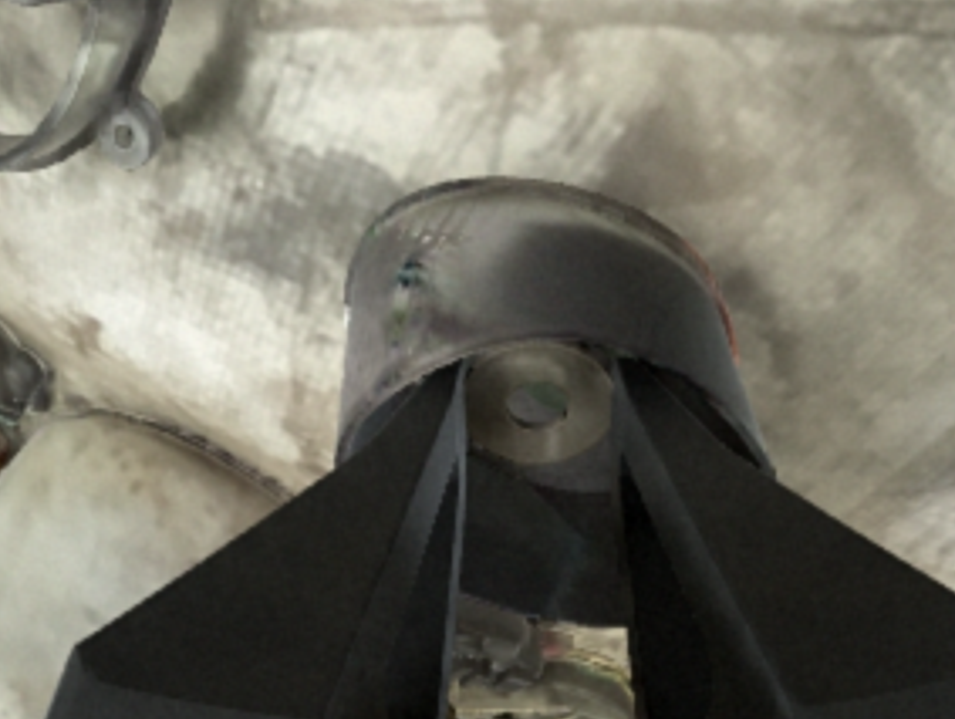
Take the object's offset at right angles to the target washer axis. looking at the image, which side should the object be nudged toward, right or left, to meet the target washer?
right

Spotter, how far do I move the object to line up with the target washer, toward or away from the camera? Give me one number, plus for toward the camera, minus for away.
-12 mm

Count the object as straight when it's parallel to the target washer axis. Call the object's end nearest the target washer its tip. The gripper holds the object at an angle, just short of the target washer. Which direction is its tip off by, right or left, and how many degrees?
Left, 9 degrees

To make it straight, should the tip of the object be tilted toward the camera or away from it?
The tip should be tilted 9° toward the camera.
